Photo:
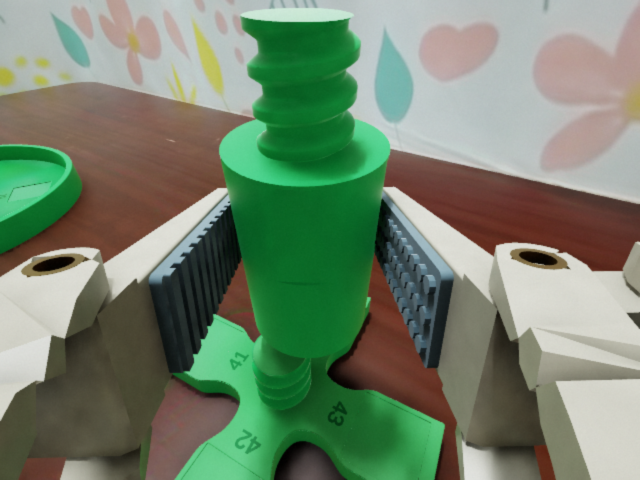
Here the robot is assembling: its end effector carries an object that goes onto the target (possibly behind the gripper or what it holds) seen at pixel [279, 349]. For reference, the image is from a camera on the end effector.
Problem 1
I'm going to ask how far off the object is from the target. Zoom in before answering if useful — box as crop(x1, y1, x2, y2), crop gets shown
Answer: crop(150, 60, 500, 410)
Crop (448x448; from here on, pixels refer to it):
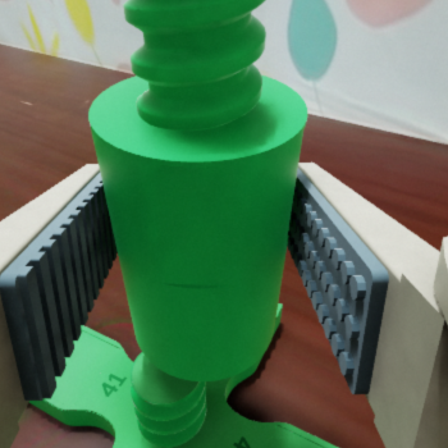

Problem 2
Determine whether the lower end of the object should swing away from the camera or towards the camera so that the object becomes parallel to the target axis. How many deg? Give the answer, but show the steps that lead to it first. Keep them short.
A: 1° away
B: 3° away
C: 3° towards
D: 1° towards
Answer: Lower end at (204, 316)
50 mm back along its center line: (200, 177)
If it were straight, that would be at (201, 171)
The difference has a component of 6.5 px towards the camera
At about 2.26 px/mm, that's 6.5 / 2.26 = 2.9 mm
Its tail end leans asin(2.9 / 50) = 3° that way, so its lower end points away from the camera
Answer: C

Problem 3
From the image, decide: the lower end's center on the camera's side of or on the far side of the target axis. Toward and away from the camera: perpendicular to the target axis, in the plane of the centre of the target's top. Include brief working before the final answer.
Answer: Lower end at (204, 316), target at (165, 370)
Gap along the axis ≈ 14.1 mm
Pushed straight on, it lands at (205, 345)
Its miss has a component of 20.4 px away from the camera
Scale that way ≈ 2.71 px/mm
Offset = 20.4 / 2.71 = 7.5 mm
Answer: Far side
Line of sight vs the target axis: 34°
